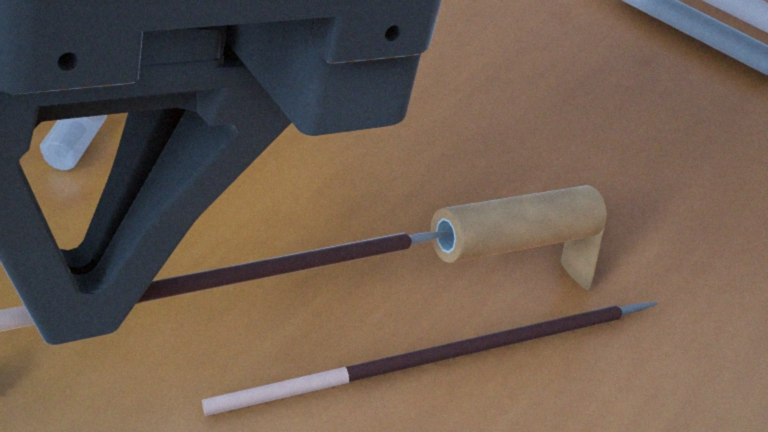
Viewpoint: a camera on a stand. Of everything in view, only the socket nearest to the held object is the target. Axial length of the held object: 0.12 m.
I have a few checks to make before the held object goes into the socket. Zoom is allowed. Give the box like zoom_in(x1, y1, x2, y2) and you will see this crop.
zoom_in(350, 160, 500, 310)
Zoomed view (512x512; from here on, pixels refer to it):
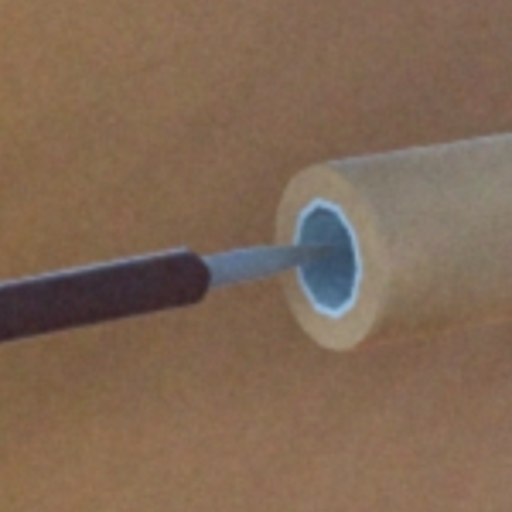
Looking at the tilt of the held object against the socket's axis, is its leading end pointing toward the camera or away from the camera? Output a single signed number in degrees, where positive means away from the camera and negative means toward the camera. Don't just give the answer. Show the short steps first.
If it were straight, the held object would be seen about 56° from end-on
It's seen about 56° from end-on
Its back end leans 56 - 56 = 0°
So: 0
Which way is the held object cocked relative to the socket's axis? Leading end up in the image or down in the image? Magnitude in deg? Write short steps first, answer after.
Leading end at [334, 248]
20 mm back along its center line: [89, 296]
If it were straight, that would be at [86, 290]
The difference has a component of 6.1 px down in the image
At about 15.11 px/mm, that's 6.1 / 15.11 = 0.4 mm
Its back end leans asin(0.4 / 20) = 1° that way, so its leading end points up in the image
So: 1 degree up
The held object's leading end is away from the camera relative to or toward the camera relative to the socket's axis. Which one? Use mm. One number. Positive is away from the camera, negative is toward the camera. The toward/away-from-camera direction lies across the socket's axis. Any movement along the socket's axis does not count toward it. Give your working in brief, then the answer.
Leading end at [334, 248], socket at [327, 258]
Gap along the axis ≈ 0.6 mm
Pushed straight in, it lands at [342, 247]
Its miss has a component of 16.7 px toward the camera
Scale that way ≈ 8.05 px/mm
Offset = 16.7 / 8.05 = 2.1 mm
So: -2.1
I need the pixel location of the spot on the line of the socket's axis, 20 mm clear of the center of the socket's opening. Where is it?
[80, 300]
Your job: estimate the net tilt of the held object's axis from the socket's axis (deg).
1
